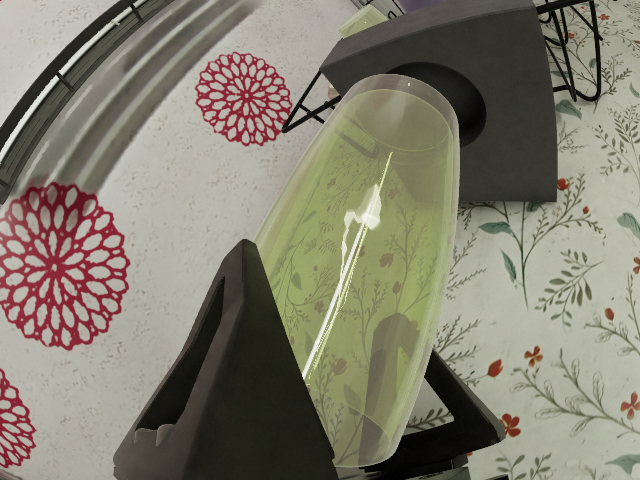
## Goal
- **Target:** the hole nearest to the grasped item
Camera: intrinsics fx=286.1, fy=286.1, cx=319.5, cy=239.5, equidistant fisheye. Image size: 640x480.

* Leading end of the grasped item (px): (400, 117)
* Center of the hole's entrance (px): (428, 111)
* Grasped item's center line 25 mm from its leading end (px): (389, 155)
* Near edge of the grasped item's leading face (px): (408, 74)
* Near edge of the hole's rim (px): (441, 65)
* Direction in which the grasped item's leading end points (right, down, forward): [0.35, -0.90, 0.24]
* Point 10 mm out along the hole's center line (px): (426, 122)
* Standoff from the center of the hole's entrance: 25.4 mm
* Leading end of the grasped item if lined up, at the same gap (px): (422, 140)
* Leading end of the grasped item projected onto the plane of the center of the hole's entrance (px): (408, 89)

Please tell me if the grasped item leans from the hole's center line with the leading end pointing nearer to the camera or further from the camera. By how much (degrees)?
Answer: 4.3 degrees nearer

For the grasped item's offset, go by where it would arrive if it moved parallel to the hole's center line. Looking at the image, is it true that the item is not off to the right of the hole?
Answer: Yes

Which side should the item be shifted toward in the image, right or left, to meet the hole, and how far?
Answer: Right, 14.2 mm

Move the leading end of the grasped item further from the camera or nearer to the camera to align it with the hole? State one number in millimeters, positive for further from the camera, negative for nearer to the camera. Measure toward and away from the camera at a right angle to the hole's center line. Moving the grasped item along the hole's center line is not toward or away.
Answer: 12.1
